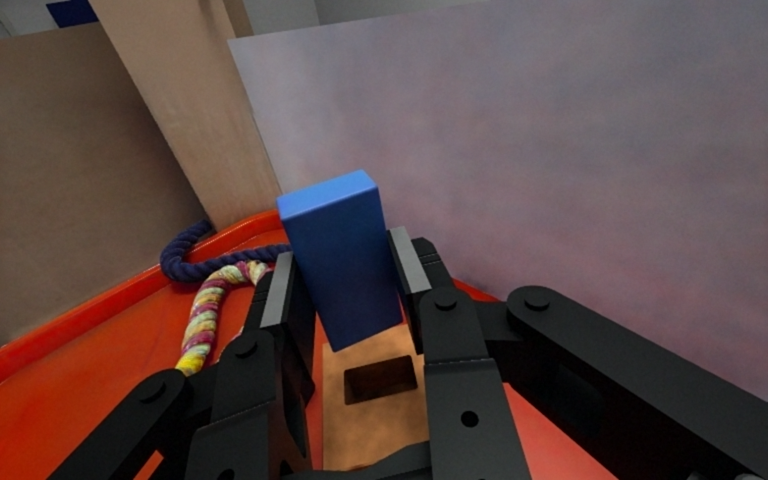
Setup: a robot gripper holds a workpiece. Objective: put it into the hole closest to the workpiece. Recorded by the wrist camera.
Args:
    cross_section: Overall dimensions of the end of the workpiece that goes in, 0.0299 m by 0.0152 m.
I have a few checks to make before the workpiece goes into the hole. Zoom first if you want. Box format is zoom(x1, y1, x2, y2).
zoom(250, 100, 560, 410)
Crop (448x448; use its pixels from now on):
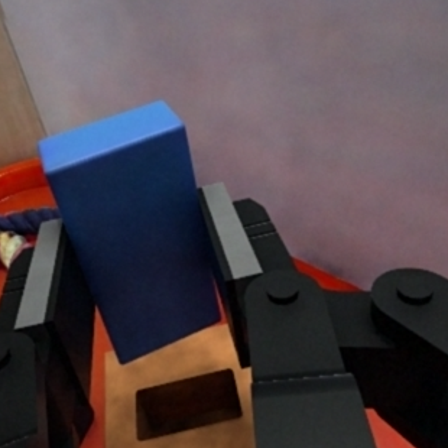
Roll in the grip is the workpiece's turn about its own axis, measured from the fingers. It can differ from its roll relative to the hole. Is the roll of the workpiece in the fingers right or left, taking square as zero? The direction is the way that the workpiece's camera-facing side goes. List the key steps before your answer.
Across its lower end, its midline runs from [114, 347] to [213, 304]
Square in the fingers, that would run from [112, 337] to [216, 312]
So it's rolled about 13° right
Answer: right
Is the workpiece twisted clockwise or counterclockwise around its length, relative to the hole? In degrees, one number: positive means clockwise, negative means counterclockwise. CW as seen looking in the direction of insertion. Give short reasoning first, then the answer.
Across its lower end, its midline runs from [114, 347] to [213, 304]
Matched to the hole, that would run from [112, 337] to [217, 313]
So it's rolled about 14° counterclockwise
Answer: -14
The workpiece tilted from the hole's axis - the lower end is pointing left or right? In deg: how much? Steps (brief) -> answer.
Lower end at [164, 325]
50 mm back along its center line: [117, 174]
If it were straight, that would be at [117, 175]
The difference has a component of 0.6 px right
At about 4.6 px/mm, that's 0.6 / 4.6 = 0.1 mm
Its top leans asin(0.1 / 50) = 0° that way
Answer: 0°
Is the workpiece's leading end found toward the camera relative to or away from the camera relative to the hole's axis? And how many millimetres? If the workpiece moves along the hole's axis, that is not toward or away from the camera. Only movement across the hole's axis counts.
away, 5.6 mm
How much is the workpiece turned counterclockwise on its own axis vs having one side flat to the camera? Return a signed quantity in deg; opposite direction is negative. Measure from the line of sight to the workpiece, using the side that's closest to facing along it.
6
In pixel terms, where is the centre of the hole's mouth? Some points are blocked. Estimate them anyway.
[186, 403]
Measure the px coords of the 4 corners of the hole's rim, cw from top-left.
[134, 390], [232, 367], [244, 416], [137, 442]
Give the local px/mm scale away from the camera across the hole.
2.9
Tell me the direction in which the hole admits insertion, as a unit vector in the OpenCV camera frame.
[0.18, 0.80, 0.58]
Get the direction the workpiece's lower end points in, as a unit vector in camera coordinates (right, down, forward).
[0.17, 0.80, 0.57]
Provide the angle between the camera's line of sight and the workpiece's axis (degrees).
42°
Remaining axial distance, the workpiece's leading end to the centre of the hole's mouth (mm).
29.2 mm
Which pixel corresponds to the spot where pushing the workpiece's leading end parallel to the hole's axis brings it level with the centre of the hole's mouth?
[184, 387]
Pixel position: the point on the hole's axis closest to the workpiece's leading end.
[166, 341]
